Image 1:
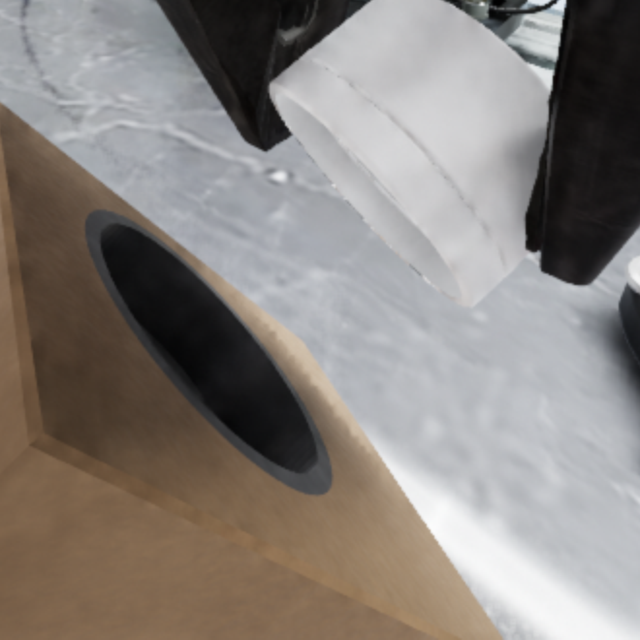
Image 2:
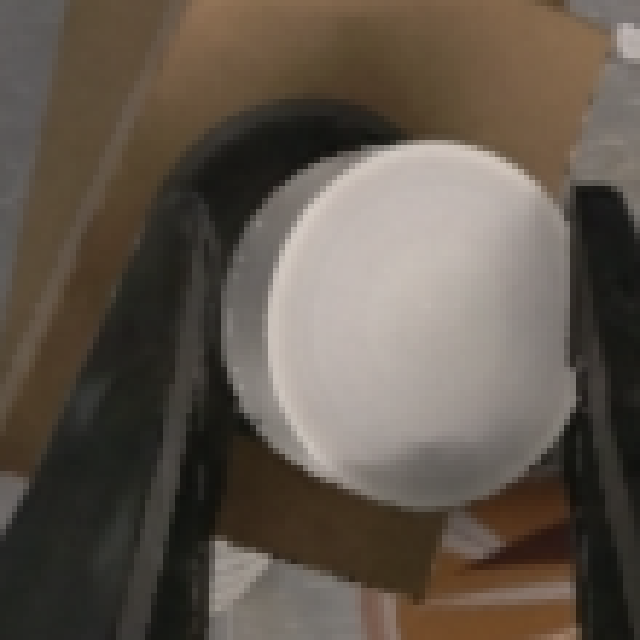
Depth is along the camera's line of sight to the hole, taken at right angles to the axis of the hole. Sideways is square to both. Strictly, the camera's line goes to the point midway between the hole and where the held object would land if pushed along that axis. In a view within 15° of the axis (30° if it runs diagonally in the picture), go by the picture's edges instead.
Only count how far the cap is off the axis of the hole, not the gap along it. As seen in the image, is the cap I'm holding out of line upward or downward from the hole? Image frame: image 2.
downward
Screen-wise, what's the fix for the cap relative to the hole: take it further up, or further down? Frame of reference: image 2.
Take it further up on the screen.
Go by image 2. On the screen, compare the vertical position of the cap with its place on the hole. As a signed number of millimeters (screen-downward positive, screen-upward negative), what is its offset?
+1 mm
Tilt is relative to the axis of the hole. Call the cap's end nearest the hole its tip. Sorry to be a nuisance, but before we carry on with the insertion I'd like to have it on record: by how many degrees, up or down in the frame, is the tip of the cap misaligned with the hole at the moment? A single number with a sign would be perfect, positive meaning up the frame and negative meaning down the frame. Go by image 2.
-6°
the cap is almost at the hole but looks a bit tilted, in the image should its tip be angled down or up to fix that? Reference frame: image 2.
its tip should be angled up.
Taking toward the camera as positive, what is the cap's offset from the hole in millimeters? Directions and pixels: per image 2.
-2 mm
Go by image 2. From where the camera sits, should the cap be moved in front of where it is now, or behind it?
in front
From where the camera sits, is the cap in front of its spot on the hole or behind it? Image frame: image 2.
behind
